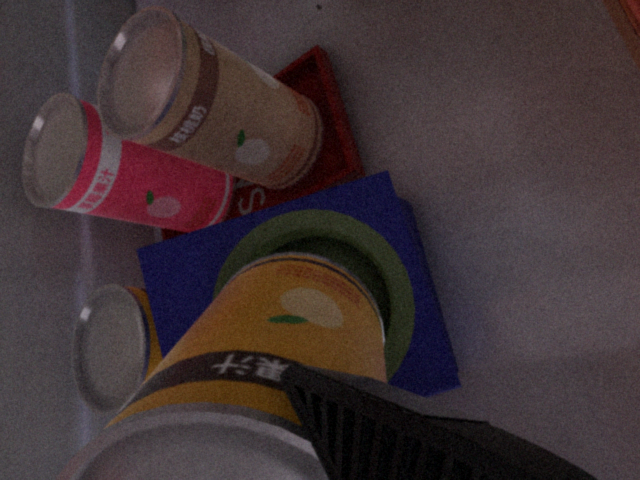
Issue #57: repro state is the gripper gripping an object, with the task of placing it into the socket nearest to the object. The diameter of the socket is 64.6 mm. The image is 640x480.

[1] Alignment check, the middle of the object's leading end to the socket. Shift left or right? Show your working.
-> Leading end at [296, 336], socket at [311, 309]
Gap along the axis ≈ 19.8 mm
Pushed straight in, it lands at [302, 333]
Its miss has a component of 9.3 px left
Scale that way ≈ 2.54 px/mm
Offset = 9.3 / 2.54 = 3.7 mm
So: Right

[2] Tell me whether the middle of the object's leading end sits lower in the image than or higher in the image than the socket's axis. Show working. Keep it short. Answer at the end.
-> Leading end at [296, 336], socket at [311, 309]
Gap along the axis ≈ 19.8 mm
Pushed straight in, it lands at [302, 333]
Its miss has a component of 24.6 px down in the image
Scale that way ≈ 2.59 px/mm
Offset = 24.6 / 2.59 = 9.5 mm
So: Lower

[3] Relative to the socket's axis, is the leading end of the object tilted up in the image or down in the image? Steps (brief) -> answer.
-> Leading end at [296, 336]
50 mm back along its center line: [268, 421]
If it were straight, that would be at [271, 345]
The difference has a component of 78.2 px down in the image
At about 4.17 px/mm, that's 78.2 / 4.17 = 18.8 mm
Its tail end leans asin(18.8 / 50) = 22° that way, so its leading end points up in the image
So: Up

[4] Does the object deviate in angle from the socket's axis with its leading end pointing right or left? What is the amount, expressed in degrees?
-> Right, 1°

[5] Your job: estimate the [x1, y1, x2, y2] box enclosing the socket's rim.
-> [230, 228, 394, 394]

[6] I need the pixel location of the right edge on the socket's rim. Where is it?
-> [395, 309]

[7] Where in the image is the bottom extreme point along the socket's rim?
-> [311, 395]

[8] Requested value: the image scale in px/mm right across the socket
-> 2.5
